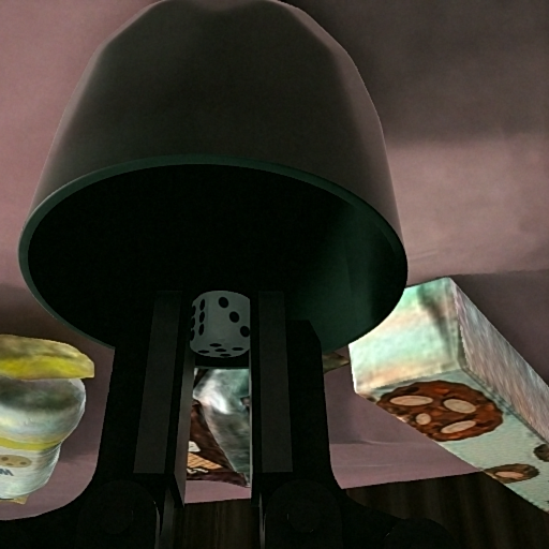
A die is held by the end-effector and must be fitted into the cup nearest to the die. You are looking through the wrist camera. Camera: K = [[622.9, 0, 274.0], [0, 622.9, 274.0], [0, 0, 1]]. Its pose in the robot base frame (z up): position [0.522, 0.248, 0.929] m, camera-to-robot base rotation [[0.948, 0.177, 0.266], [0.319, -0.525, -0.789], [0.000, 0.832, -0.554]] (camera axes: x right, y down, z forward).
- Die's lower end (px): (222, 299)
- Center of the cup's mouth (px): (216, 289)
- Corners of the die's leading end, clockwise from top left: (186, 303), (210, 286), (257, 296), (232, 312)
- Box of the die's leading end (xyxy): [186, 286, 257, 312]
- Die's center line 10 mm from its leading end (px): (220, 346)
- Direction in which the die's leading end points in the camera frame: [-0.01, -0.92, 0.40]
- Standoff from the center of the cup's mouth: 1.8 mm
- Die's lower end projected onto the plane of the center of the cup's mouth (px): (222, 292)

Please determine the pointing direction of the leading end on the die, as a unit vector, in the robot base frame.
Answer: [-0.06, 0.16, -0.98]

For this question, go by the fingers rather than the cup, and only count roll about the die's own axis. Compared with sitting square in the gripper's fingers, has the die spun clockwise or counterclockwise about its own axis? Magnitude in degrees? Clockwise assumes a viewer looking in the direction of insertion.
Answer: Clockwise, 30°

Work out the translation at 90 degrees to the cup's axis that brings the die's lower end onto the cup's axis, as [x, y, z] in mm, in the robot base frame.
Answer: [-1.3, 0.6, 0.0]

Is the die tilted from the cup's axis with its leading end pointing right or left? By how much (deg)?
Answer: Left, 2°

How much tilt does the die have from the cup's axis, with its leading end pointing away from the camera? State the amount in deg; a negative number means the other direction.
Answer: -10

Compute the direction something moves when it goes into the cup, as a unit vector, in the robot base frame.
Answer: [0.00, 0.00, -1.00]

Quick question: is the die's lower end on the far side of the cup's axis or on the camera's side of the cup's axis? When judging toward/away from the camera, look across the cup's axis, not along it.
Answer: Far side

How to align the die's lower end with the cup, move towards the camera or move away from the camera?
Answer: Towards

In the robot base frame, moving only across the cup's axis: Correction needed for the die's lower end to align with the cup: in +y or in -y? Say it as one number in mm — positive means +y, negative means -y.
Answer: 0.6
